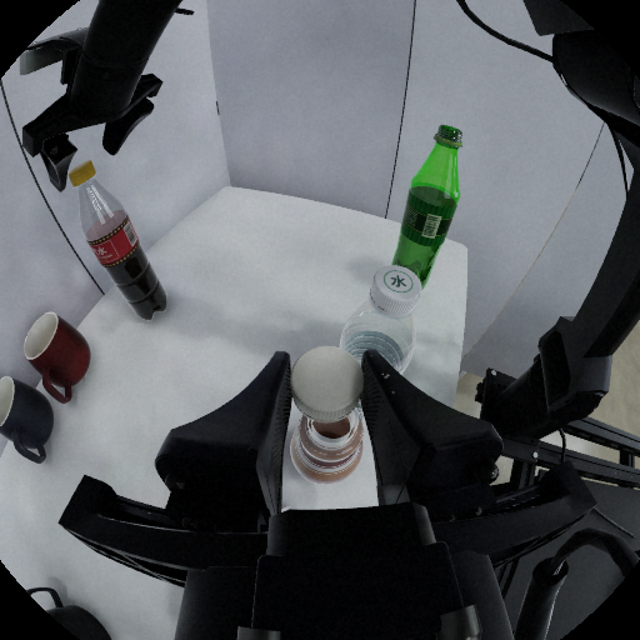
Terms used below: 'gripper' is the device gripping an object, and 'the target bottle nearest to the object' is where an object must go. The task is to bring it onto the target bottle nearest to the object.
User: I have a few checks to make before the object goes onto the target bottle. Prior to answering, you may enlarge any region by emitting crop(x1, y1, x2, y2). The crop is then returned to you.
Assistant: crop(250, 340, 390, 480)
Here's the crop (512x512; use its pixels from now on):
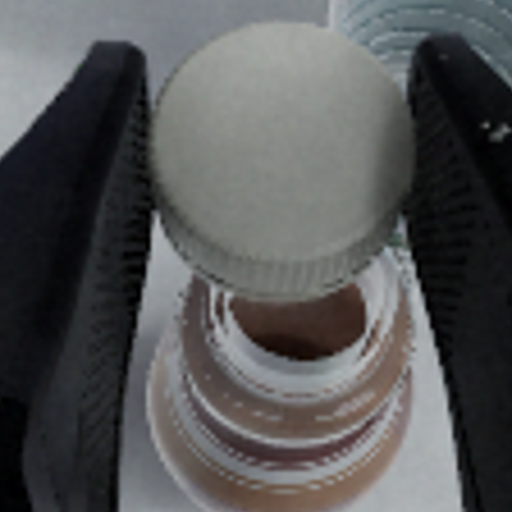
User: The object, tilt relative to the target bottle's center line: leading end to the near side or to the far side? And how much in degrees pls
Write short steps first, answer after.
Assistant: If it were straight, the object would be seen about 22° from end-on
It's seen about 21° from end-on
Its back end leans 22 - 21 = 1° to the near side, so its leading end points to the far side
Answer: far side, 1 degree
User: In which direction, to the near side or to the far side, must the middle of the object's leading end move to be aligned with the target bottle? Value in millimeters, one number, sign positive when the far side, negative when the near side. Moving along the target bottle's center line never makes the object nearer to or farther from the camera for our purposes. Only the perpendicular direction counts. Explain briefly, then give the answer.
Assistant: Leading end at (278, 184), target bottle at (305, 284)
Gap along the axis ≈ 10.8 mm
Pushed straight on, it lands at (275, 212)
Its miss has a component of 67.0 px to the far side
Scale that way ≈ 6.96 px/mm
Offset = 67.0 / 6.96 = 9.6 mm
Answer: -9.6
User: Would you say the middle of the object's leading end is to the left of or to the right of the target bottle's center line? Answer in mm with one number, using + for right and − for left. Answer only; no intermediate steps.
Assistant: -5.3
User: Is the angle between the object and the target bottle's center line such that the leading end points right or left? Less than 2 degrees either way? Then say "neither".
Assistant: neither
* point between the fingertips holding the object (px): (278, 96)
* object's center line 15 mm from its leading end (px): (281, 136)
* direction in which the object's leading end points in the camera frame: [-0.01, 0.59, 0.81]
